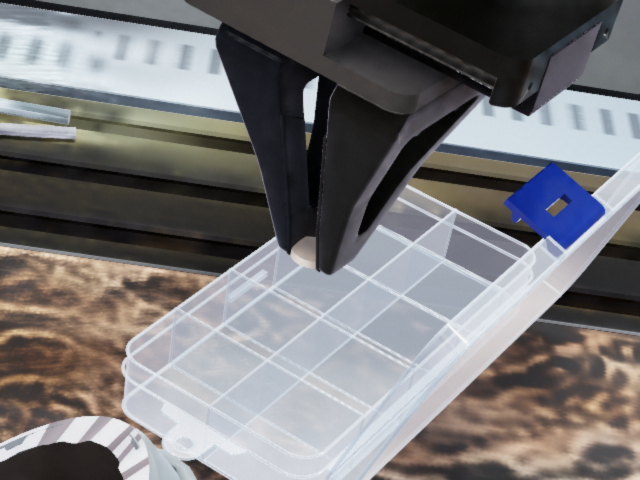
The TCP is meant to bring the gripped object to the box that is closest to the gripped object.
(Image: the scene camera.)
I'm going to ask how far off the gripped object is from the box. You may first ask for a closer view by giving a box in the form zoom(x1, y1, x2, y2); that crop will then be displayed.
zoom(170, 140, 460, 430)
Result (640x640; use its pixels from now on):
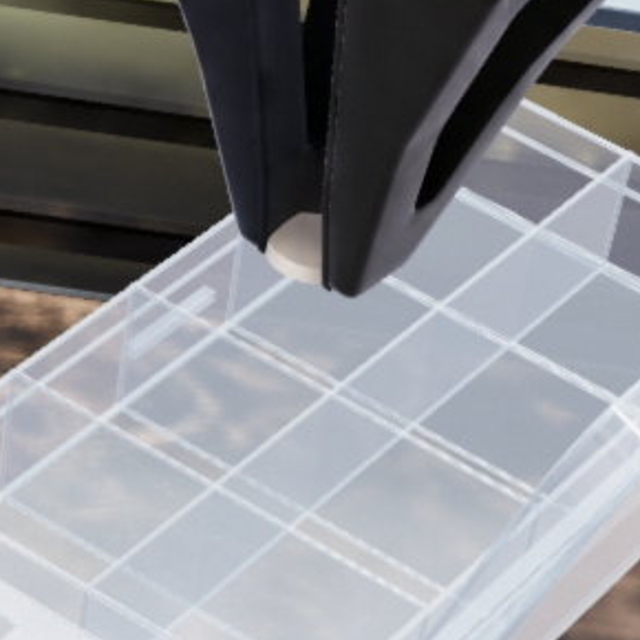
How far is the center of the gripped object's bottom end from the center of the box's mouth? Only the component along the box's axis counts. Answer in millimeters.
1.9 mm
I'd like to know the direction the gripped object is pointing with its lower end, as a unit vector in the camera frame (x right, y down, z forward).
[-0.18, 0.80, 0.57]
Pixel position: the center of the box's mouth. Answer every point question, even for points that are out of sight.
(286, 296)
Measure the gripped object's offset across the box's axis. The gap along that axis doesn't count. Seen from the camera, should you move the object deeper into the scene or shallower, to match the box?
Shallower
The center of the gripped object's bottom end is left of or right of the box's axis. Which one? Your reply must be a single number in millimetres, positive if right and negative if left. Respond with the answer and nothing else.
+2.0
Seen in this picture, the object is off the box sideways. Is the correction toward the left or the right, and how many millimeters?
Toward the left, 2.0 mm
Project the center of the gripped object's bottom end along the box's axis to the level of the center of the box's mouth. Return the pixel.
(306, 274)
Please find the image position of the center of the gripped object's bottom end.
(309, 263)
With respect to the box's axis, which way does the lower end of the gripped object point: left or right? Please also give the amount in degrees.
left, 2°
